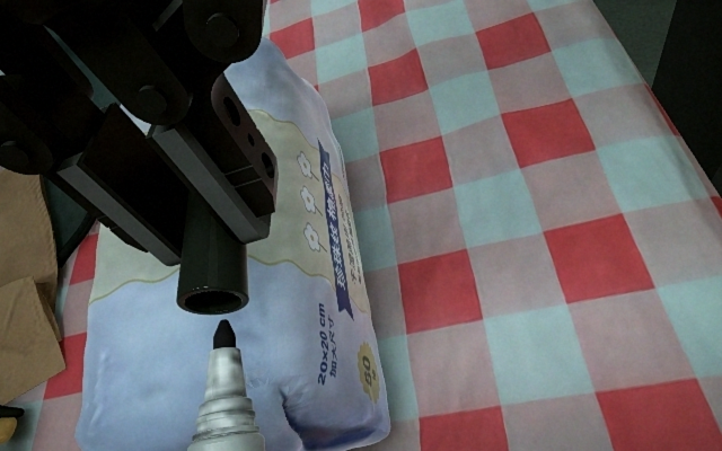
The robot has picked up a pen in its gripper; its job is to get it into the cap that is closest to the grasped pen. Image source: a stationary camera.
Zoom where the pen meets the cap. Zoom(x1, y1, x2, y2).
zoom(80, 210, 300, 430)
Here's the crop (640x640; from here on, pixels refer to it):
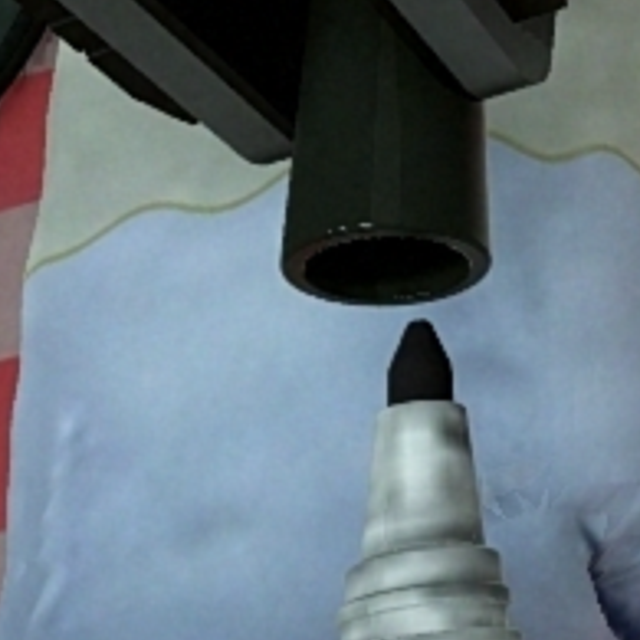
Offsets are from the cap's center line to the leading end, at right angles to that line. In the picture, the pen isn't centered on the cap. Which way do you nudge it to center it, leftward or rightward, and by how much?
Leftward, 2.5 mm
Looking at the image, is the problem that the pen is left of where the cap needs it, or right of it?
It's right of it.
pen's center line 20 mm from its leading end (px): (424, 576)
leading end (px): (418, 322)
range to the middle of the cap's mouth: 11.6 cm
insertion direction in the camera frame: [-0.14, -0.85, 0.51]
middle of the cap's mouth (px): (388, 270)
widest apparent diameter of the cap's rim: 165 px
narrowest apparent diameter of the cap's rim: 62 px
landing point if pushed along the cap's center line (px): (419, 287)
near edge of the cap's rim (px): (388, 237)
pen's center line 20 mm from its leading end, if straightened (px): (415, 576)
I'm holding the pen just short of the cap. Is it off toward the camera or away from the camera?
It's off away from the camera.
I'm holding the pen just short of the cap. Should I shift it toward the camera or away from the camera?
I should shift it toward the camera.
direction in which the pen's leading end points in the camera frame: [-0.16, -0.86, 0.48]
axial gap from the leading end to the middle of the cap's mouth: 3.0 mm
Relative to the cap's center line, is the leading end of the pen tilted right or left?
left
